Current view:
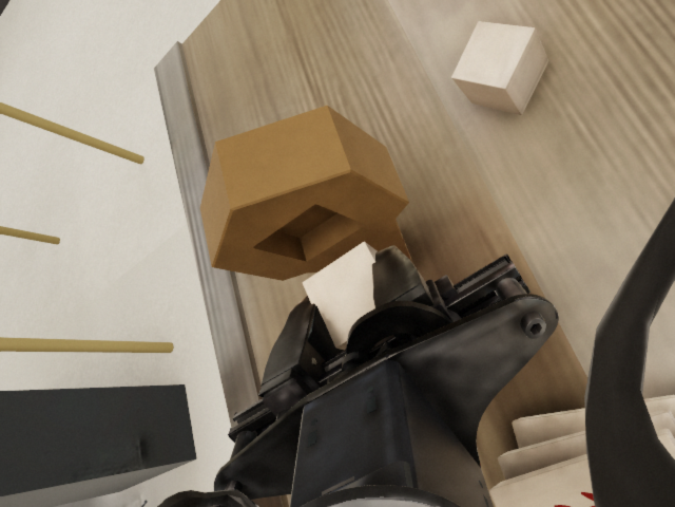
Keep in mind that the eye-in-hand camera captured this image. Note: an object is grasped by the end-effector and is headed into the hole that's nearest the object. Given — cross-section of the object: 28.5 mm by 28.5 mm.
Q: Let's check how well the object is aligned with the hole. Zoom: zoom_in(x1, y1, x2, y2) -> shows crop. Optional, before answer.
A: zoom_in(190, 150, 490, 450)
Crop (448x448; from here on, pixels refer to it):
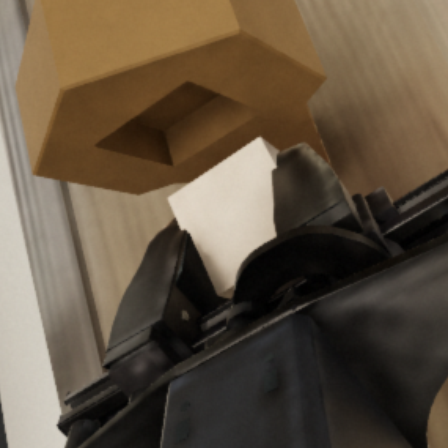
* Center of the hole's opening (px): (180, 128)
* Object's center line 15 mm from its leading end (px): (260, 229)
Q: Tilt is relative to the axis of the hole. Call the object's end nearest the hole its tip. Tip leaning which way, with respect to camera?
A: Away from the camera.
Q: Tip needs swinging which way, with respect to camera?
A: Toward the camera.
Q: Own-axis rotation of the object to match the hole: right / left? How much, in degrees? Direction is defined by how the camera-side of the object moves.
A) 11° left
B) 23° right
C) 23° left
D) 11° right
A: A
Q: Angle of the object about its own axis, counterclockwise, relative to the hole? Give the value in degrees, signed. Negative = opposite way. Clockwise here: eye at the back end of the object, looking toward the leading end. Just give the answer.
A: -11
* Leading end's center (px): (236, 181)
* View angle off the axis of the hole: 63°
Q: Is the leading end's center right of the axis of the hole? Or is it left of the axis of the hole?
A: Right
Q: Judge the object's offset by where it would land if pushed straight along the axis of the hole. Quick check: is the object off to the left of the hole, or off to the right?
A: It's off to the right.
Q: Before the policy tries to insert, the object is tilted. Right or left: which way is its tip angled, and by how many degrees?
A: Left, 8 degrees
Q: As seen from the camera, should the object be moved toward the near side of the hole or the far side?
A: near
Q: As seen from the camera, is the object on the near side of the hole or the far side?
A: far
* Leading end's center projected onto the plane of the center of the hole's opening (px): (221, 136)
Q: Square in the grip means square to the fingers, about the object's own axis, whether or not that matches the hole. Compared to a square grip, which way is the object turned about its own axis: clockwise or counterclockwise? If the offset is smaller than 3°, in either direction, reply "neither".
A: neither
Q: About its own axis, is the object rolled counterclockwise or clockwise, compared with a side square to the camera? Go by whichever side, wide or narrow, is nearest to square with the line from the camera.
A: Counterclockwise
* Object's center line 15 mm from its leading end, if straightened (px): (253, 233)
